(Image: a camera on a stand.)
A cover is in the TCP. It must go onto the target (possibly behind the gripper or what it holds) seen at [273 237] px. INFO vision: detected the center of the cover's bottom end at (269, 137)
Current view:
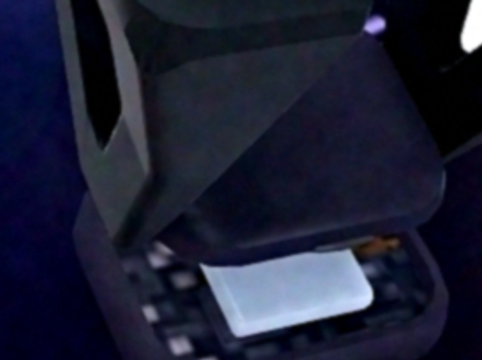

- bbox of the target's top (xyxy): [168, 157, 380, 326]
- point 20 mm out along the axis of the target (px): (307, 134)
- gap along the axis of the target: 9.8 mm
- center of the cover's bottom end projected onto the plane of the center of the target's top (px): (254, 187)

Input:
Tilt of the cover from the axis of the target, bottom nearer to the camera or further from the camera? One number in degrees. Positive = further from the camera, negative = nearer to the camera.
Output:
5

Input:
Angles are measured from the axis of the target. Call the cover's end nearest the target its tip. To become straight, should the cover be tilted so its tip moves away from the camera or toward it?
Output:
It should be tilted so its tip moves toward the camera.

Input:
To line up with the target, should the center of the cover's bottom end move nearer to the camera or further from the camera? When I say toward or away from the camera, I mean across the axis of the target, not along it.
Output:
nearer

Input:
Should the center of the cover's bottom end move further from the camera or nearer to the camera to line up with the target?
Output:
nearer

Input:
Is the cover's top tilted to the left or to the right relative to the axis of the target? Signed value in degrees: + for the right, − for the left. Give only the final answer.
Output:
4
